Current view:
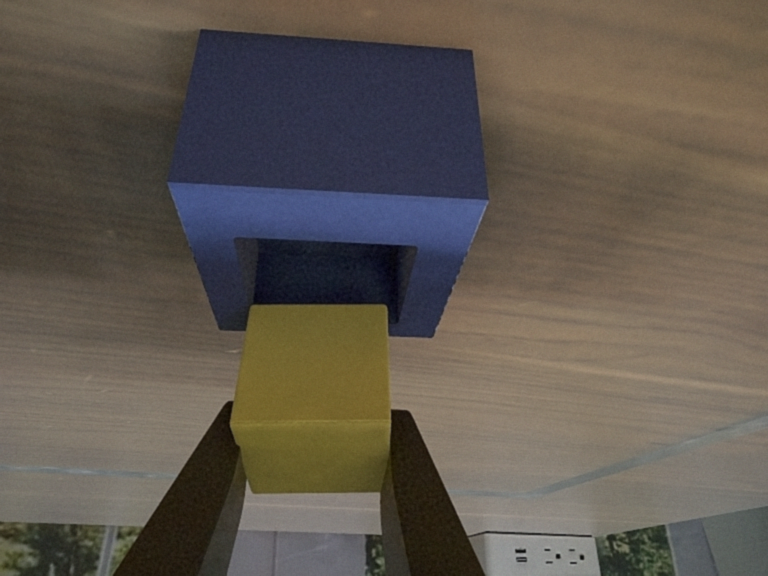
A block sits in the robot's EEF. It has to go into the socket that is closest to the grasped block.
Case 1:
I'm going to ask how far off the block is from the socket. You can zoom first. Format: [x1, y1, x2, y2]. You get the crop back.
[140, 150, 540, 550]
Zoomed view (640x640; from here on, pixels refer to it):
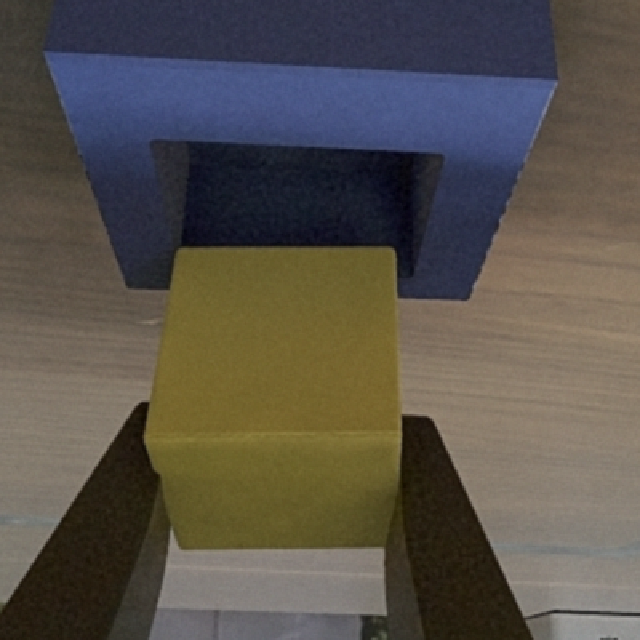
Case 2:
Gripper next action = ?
Tilt the block's tail end 14.4° away from the camera, pivoting on its leading end. Roll it 3.9° clockwise, as seen from its tail end. Move the block 17.4 mm toward the camera. Then guide it straight in.
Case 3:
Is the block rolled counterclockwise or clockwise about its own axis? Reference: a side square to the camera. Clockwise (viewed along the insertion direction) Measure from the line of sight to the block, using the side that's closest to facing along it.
Counterclockwise
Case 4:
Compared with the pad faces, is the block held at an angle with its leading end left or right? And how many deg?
0.6° left
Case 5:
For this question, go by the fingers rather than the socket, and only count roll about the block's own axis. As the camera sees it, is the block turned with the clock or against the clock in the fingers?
against
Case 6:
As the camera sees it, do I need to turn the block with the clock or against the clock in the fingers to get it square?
with
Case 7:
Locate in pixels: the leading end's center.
(291, 312)
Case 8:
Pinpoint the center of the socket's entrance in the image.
(297, 218)
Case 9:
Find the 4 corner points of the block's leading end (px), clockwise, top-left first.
(175, 244), (395, 244), (390, 369), (202, 370)
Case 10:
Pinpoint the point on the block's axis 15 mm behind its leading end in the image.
(285, 419)
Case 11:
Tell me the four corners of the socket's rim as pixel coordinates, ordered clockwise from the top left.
(148, 138), (446, 153), (412, 278), (178, 270)
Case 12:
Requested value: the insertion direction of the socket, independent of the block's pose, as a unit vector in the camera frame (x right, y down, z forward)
[0.00, -0.88, 0.48]
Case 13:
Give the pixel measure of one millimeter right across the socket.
9.4
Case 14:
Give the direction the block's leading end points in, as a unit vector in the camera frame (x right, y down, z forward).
[-0.02, -0.73, 0.69]
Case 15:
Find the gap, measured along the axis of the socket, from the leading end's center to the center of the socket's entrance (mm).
3.4
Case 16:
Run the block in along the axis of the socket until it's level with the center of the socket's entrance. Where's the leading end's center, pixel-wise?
(293, 286)
